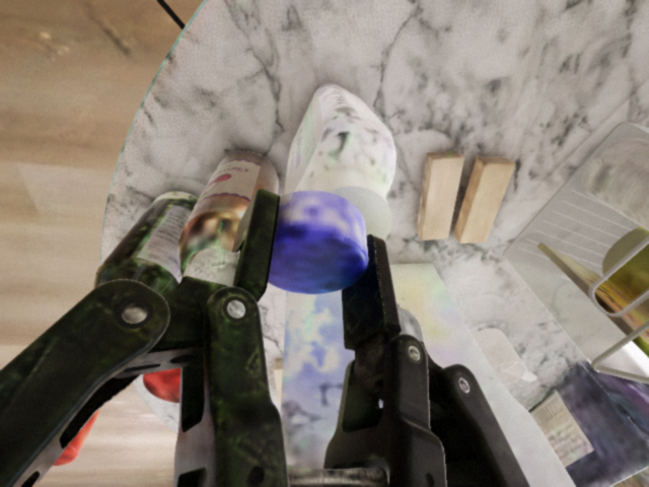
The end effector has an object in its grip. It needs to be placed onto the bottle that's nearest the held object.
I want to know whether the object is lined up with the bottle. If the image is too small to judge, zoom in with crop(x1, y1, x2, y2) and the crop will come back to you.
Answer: crop(200, 120, 470, 390)
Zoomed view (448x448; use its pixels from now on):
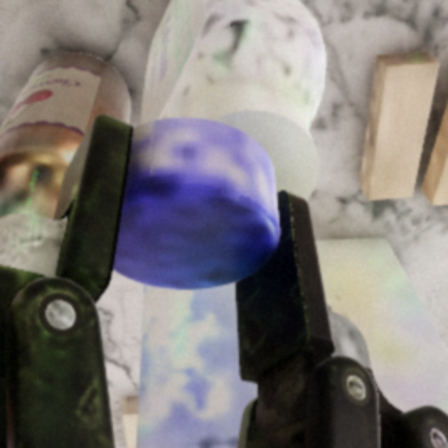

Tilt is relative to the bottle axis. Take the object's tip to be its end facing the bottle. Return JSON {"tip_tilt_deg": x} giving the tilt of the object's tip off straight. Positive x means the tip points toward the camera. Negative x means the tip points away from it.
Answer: {"tip_tilt_deg": 17}

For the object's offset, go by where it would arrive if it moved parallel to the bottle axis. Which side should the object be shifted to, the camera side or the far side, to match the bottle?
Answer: The far side, 7.0 mm.

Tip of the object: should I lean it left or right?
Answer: Left.

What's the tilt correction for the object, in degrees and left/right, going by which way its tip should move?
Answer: 6° left

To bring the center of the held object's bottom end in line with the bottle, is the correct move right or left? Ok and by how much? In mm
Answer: 14.1 mm right

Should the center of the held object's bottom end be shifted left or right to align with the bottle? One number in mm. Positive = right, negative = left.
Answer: 14.1

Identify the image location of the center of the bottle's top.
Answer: (246, 178)

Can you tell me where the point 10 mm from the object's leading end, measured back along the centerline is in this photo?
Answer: (184, 217)

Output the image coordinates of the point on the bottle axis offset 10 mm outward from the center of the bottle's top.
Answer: (251, 201)

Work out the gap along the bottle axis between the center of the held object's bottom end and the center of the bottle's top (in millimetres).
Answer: 8.7

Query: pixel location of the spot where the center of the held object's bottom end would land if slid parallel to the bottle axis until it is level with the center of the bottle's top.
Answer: (185, 161)

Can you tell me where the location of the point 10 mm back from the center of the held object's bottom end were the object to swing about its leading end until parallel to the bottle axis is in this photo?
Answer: (187, 207)

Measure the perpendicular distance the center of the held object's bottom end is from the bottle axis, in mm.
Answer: 15.7
